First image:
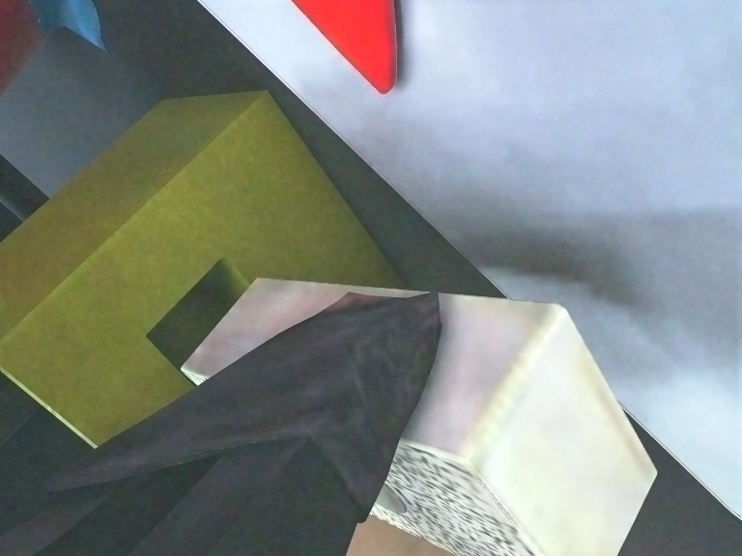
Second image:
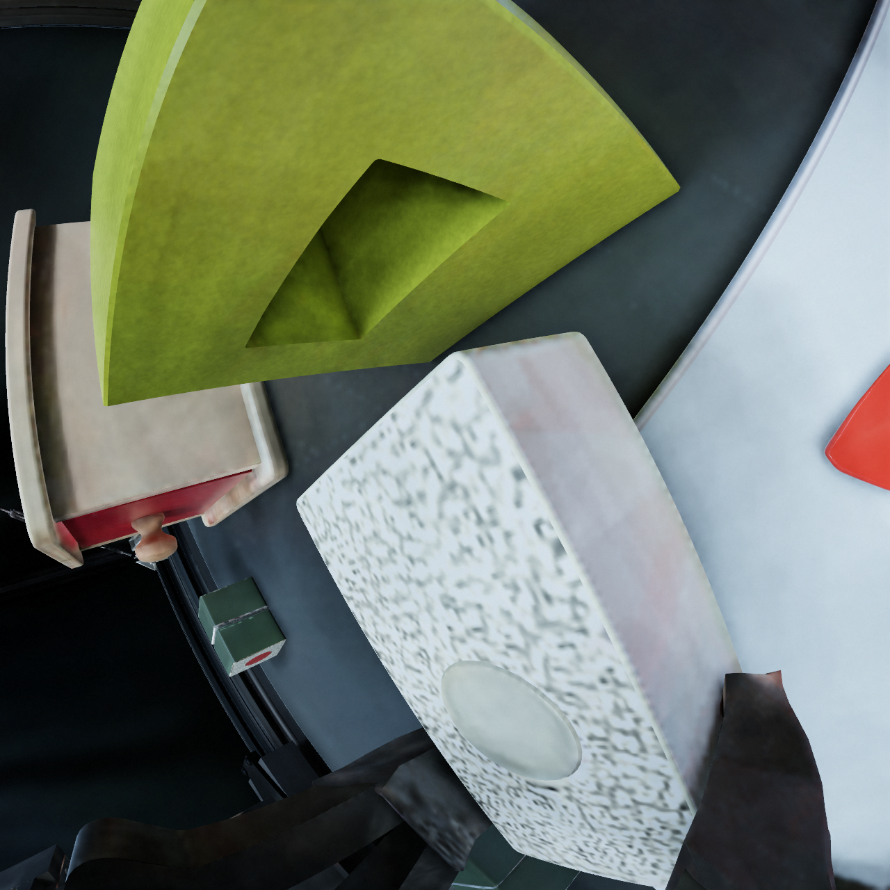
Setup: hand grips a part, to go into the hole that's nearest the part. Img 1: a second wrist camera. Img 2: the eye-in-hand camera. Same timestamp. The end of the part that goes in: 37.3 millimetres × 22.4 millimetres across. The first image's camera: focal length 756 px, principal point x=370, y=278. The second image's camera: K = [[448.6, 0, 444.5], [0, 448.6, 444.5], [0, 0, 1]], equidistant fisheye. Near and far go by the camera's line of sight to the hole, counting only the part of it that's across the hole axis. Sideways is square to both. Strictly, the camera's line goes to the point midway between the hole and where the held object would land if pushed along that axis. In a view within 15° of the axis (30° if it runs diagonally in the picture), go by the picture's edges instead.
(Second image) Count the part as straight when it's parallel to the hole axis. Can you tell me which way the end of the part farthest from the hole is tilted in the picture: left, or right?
Right
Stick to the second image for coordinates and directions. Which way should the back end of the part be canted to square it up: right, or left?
It should be canted left.
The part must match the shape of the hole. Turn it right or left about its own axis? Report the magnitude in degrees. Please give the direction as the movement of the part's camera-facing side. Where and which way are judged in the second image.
Right, 1°
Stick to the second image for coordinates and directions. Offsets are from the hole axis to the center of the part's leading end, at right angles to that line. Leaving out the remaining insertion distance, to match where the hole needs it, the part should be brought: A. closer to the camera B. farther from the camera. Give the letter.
B
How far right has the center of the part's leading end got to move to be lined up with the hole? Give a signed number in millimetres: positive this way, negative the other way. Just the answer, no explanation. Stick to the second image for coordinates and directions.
0
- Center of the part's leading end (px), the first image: x=280, y=383
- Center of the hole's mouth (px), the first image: x=240, y=354
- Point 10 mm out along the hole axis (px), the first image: x=263, y=365
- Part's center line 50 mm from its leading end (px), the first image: x=461, y=433
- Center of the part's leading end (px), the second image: x=422, y=420
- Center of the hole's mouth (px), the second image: x=364, y=274
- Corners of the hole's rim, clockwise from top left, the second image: x=374, y=157, x=511, y=203, x=361, y=339, x=242, y=348
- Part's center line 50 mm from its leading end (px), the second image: x=606, y=748
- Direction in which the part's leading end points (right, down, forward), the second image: [-0.48, -0.87, 0.11]
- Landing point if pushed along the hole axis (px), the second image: x=359, y=262
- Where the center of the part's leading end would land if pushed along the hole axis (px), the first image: x=225, y=355
